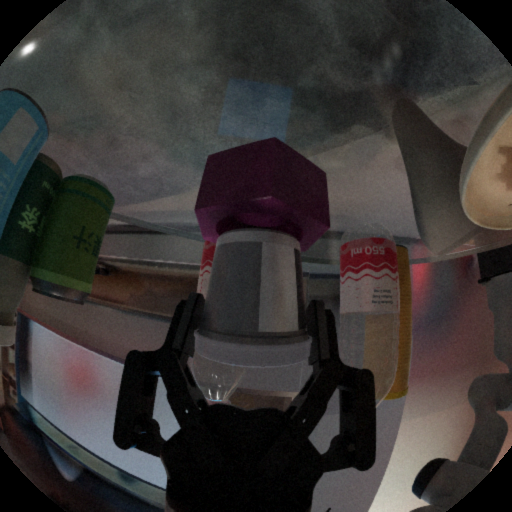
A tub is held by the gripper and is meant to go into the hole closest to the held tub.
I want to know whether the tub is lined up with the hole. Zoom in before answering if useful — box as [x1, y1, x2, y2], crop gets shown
[90, 100, 390, 400]
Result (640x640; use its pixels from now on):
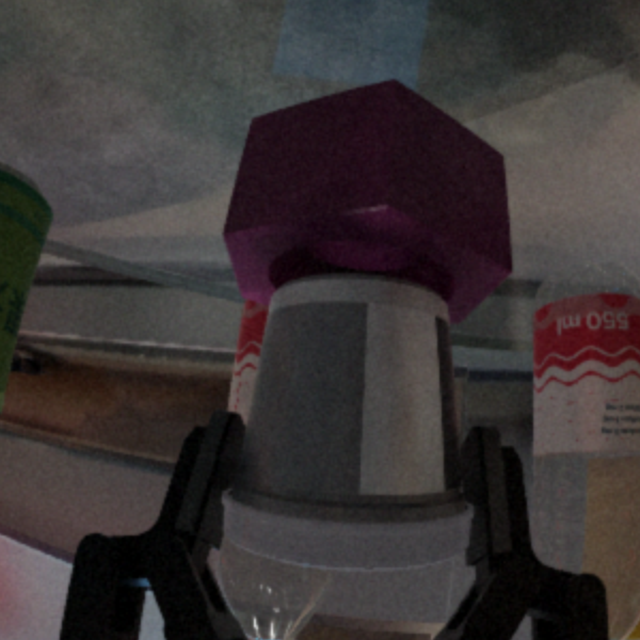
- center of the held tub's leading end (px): (359, 300)
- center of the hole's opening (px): (361, 286)
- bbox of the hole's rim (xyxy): [267, 240, 455, 317]
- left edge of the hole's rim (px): (268, 278)
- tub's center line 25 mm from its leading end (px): (354, 385)
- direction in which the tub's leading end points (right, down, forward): [0.06, -0.98, 0.21]
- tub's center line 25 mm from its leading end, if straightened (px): (352, 384)
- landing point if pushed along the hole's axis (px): (362, 271)
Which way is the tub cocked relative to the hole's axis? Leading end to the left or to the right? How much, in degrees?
2 degrees left
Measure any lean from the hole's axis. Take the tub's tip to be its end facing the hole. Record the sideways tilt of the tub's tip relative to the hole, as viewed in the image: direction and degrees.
Left, 2°
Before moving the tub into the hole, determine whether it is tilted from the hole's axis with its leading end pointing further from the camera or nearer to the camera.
nearer
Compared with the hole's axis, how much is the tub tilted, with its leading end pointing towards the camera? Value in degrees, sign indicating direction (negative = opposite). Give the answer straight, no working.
+5
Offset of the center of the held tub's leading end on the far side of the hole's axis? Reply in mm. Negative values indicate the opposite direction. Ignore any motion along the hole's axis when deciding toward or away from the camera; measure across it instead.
-11.6
